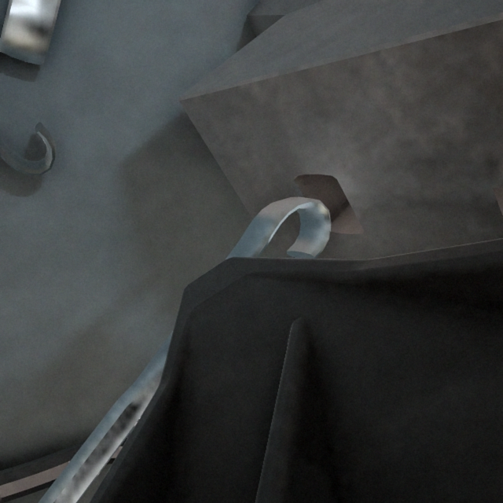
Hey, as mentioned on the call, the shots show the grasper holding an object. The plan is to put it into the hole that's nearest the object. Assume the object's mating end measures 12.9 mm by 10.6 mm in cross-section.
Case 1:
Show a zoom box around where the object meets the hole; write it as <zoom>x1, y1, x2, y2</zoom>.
<zoom>220, 110, 400, 290</zoom>
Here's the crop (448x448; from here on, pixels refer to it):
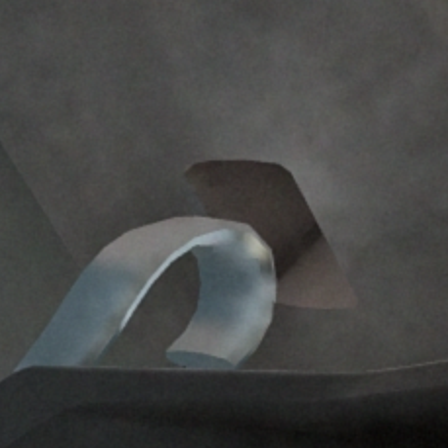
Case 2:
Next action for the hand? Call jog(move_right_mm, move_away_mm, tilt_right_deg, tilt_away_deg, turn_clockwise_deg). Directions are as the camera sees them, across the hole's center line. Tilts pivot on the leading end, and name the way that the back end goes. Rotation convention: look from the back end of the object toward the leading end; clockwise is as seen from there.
jog(2.4, -3.0, -8, -8, 7)
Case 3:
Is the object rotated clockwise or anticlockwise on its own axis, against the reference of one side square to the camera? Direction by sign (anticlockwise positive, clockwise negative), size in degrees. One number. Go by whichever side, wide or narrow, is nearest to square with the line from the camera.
-26
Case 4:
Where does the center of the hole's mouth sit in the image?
[269, 235]
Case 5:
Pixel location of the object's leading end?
[230, 233]
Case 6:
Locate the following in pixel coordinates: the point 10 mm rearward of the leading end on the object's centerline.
[160, 326]
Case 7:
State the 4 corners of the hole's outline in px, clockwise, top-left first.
[176, 160], [284, 158], [364, 313], [256, 302]
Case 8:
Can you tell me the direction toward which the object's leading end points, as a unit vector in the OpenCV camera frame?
[0.59, -0.77, 0.25]
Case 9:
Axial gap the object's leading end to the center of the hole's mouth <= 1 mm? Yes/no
Yes
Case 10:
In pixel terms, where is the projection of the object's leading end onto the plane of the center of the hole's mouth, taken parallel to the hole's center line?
[235, 229]
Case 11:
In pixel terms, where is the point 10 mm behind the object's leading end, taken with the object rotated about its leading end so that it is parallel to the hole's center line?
[153, 311]
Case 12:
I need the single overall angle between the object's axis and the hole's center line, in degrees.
11°
